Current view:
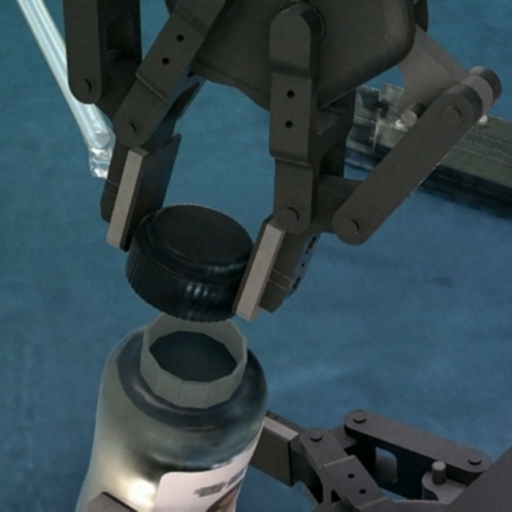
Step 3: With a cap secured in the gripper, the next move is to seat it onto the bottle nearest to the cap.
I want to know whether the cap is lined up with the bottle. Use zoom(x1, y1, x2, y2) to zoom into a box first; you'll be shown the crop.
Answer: zoom(40, 180, 270, 410)
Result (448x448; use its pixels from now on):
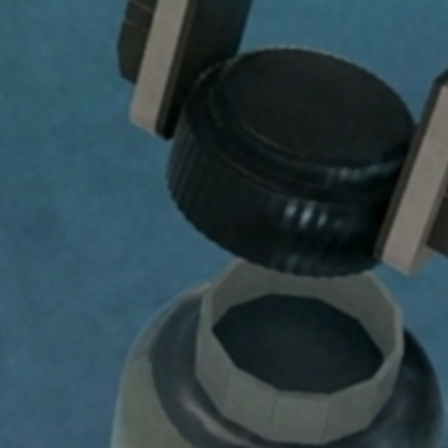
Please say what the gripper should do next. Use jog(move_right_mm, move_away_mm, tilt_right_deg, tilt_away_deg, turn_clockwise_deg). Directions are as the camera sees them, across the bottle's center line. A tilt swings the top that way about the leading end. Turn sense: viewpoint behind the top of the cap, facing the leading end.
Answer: jog(7.2, -1.2, -4, -11, 0)
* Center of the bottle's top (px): (303, 319)
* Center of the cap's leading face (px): (286, 199)
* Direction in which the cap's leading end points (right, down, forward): [-0.27, 0.79, 0.55]
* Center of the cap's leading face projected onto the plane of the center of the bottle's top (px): (264, 306)
